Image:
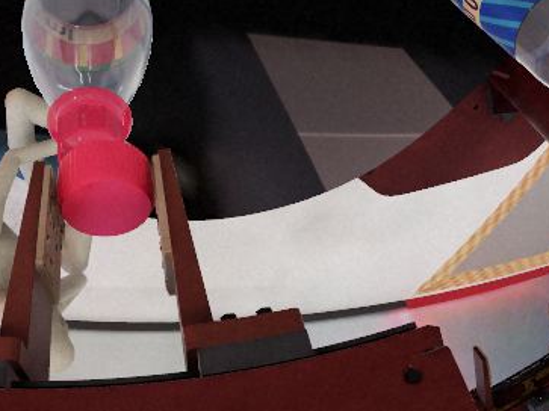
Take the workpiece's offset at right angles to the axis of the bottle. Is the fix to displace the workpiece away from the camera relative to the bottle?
Yes

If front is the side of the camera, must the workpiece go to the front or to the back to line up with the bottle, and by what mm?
To the back, 3.4 mm.

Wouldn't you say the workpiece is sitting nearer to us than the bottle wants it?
Yes

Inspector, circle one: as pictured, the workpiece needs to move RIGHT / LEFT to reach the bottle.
Left

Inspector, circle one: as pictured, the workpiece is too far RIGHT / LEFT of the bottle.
Right
